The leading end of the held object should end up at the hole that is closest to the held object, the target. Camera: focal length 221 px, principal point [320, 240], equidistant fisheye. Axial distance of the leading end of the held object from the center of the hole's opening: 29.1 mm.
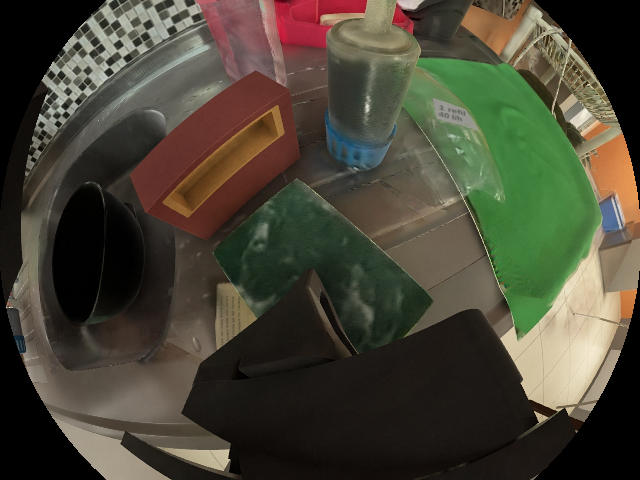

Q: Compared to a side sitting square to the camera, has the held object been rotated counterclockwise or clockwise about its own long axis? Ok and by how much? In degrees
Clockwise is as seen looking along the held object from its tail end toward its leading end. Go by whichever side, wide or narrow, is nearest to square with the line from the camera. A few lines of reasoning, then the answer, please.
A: Across its leading end, its midline runs from [220, 256] to [299, 187]
Square to the camera, that would run from [220, 256] to [299, 186]
So it's rolled about 1° clockwise
=> Clockwise, 1°
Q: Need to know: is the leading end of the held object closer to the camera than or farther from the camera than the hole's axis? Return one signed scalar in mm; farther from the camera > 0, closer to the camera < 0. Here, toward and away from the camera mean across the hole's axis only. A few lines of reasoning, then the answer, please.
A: Leading end at [259, 220], hole at [227, 161]
Gap along the axis ≈ 29.1 mm
Pushed straight in, it lands at [235, 193]
Its miss has a component of 29.4 px farther from the camera
Scale that way ≈ 0.85 px/mm
Offset = 29.4 / 0.85 = 34.6 mm
=> 34.6
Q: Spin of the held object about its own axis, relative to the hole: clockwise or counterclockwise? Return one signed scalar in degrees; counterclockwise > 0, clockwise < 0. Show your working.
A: Across its leading end, its midline runs from [220, 256] to [299, 187]
Matched to the hole, that would run from [221, 256] to [299, 186]
So it's rolled about 2° clockwise
=> -2
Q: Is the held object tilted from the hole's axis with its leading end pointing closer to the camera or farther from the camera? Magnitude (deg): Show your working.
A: If it were straight, the held object would be seen about 67° from end-on
It's seen about 54° from end-on
Its tail end leans 67 - 54 = 13° closer to the camera, so its leading end points farther from the camera
=> Farther, 13°
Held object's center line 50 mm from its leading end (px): [306, 273]
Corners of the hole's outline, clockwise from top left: [169, 197], [271, 110], [278, 136], [192, 211]
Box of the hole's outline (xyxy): [169, 110, 278, 211]
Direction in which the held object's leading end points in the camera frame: [-0.67, -0.65, 0.36]
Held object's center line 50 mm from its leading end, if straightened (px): [309, 275]
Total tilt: 13°
